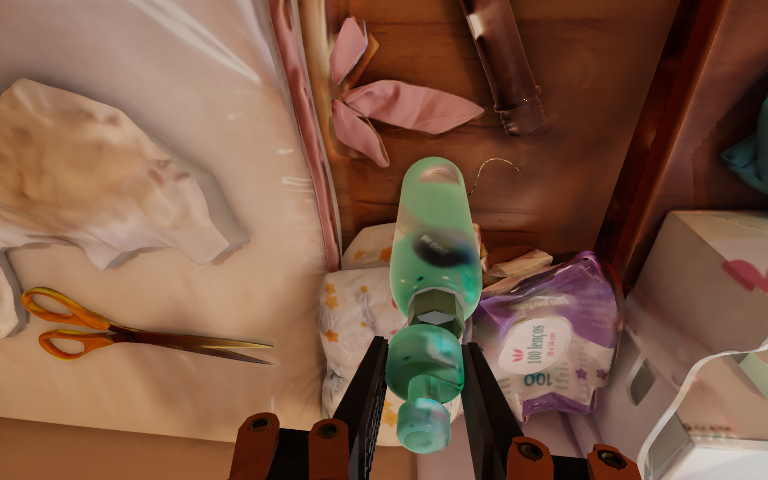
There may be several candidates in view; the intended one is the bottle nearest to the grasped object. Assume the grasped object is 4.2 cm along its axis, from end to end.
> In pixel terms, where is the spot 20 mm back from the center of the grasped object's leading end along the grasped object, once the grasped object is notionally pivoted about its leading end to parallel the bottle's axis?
(424, 390)

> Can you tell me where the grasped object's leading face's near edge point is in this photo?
(424, 323)

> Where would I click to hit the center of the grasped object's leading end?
(424, 350)

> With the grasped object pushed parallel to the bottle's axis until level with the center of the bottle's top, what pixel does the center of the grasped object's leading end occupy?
(424, 326)

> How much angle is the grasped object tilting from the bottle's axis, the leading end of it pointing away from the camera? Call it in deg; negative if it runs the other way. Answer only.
+4

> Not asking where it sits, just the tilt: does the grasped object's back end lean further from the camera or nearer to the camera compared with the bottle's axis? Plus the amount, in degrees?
Nearer, 4°

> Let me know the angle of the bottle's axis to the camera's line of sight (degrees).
49°

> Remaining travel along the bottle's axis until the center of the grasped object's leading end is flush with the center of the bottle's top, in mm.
14.2 mm

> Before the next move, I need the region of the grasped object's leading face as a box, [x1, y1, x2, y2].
[388, 323, 462, 374]

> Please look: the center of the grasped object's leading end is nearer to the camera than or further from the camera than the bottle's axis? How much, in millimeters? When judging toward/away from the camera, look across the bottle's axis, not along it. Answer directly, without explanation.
Nearer, 1.8 mm

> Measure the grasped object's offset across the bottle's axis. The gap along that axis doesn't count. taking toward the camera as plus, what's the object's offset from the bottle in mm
+1.8 mm

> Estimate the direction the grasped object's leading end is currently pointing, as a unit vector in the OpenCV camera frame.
[0.11, -0.51, 0.85]

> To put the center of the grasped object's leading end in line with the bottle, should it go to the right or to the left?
Right

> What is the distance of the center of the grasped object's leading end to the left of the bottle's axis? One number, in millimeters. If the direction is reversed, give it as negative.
+5.4

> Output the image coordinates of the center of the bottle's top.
(436, 329)

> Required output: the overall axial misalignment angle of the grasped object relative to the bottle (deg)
4°
